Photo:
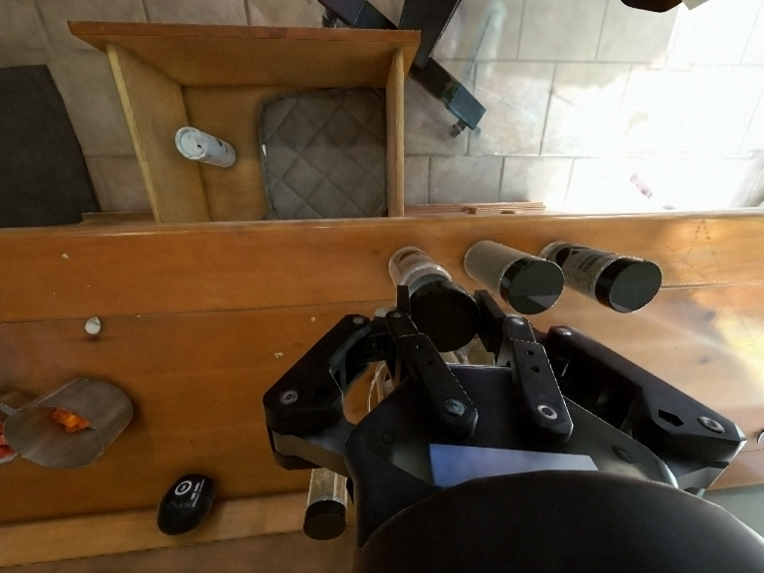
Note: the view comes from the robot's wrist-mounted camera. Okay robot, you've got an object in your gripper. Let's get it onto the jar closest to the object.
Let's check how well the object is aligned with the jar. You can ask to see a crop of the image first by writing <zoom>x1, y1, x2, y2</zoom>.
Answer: <zoom>350, 210, 500, 360</zoom>
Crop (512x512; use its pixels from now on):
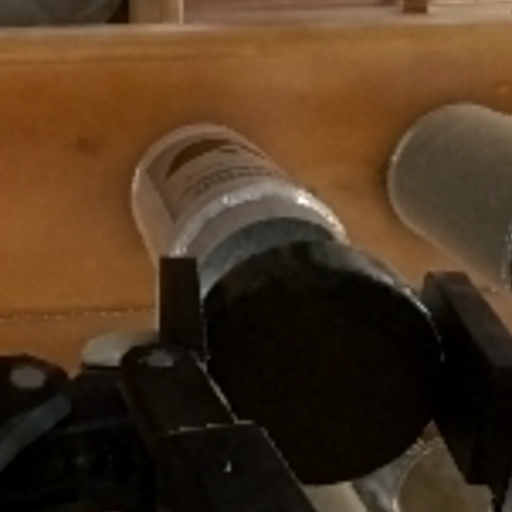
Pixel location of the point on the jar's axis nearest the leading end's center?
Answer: [316, 356]
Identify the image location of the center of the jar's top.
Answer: [276, 300]
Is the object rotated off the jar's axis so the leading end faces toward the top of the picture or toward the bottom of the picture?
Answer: Up
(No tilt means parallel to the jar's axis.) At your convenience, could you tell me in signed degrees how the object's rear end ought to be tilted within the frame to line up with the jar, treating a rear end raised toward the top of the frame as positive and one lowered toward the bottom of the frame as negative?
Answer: +4°
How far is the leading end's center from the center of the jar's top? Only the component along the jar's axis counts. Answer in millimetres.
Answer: 27.5 mm
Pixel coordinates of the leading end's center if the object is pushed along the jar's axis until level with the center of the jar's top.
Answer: [267, 294]
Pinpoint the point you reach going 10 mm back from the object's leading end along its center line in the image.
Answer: [314, 377]
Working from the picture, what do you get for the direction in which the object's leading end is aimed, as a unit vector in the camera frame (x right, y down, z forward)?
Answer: [0.05, -0.40, 0.91]
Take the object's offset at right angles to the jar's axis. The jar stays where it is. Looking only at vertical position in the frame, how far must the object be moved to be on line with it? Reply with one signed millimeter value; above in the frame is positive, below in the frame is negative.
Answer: -1.6 mm
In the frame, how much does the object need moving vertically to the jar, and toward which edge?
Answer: 1.6 mm, toward the bottom edge
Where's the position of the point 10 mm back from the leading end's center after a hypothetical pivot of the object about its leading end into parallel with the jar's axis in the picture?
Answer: [323, 374]
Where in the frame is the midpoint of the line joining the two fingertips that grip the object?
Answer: [302, 308]
